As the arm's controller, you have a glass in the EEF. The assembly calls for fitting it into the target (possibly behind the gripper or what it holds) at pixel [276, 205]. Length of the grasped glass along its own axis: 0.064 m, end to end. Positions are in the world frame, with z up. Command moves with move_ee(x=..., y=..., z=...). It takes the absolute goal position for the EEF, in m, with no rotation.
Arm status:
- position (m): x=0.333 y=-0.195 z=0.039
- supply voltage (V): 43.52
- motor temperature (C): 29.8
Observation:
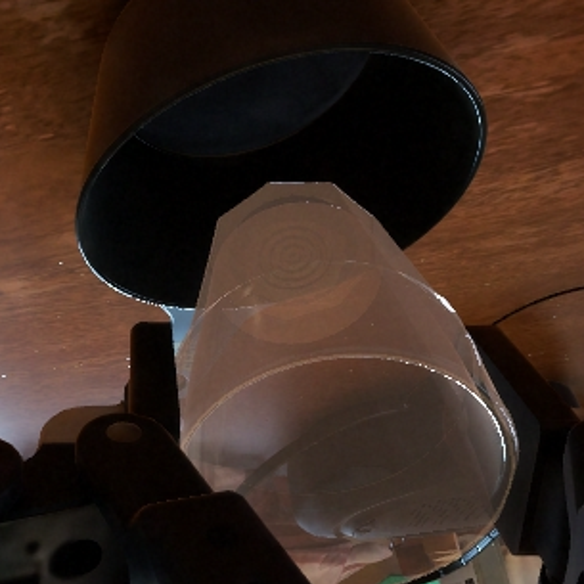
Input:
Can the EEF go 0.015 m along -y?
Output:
move_ee(x=0.333, y=-0.210, z=0.039)
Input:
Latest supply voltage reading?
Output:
43.52 V
